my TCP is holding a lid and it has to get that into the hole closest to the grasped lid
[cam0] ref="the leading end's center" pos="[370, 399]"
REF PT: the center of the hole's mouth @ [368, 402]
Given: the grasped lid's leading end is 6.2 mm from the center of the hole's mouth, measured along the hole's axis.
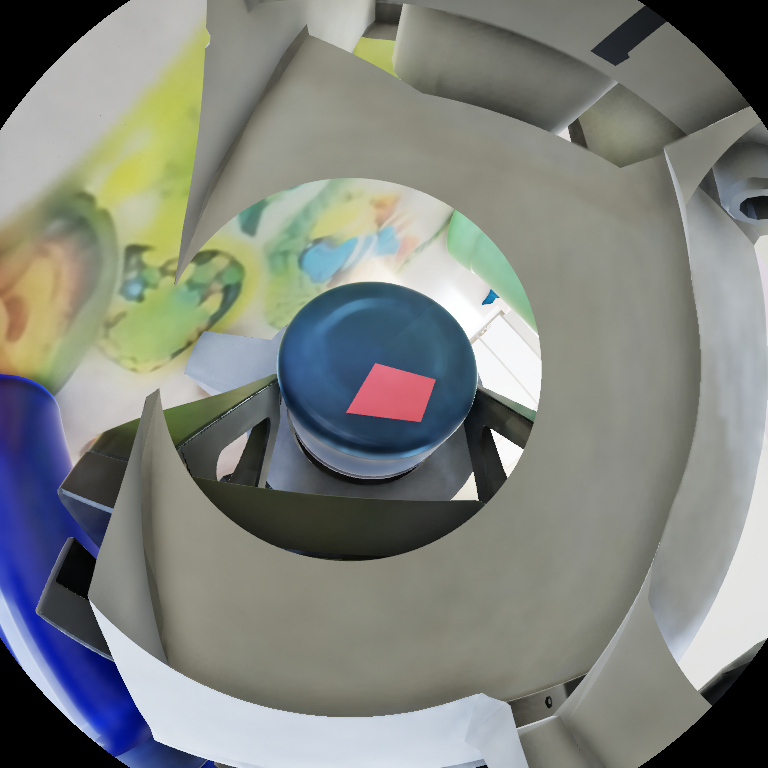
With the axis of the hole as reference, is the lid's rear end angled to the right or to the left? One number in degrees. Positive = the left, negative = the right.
-1
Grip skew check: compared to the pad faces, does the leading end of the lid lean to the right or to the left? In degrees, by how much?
1° left
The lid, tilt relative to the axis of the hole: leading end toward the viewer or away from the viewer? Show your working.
If it were straight, the lid would be seen about 17° from end-on
It's seen about 26° from end-on
Its rear end leans 26 - 17 = 9° away from the viewer, so its leading end points toward the viewer
Final answer: toward
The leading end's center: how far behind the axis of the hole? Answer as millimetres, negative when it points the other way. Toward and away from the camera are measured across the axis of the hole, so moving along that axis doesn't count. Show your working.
Leading end at [370, 399], hole at [368, 402]
Gap along the axis ≈ 6.2 mm
Pushed straight in, it lands at [369, 403]
Its miss has a component of 1.3 px toward the viewer
Scale that way ≈ 2.09 px/mm
Offset = 1.3 / 2.09 = 0.6 mm
Final answer: -0.6
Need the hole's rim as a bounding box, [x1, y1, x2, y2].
[287, 330, 447, 485]
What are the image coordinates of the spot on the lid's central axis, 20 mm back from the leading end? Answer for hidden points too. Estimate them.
[375, 377]
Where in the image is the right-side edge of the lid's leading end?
[447, 414]
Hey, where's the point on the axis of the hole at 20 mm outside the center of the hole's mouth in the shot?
[370, 387]
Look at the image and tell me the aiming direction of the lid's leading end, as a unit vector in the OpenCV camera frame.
[-0.15, 0.47, 0.87]
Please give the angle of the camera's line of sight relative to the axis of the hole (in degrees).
17
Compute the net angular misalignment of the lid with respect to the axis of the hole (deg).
9
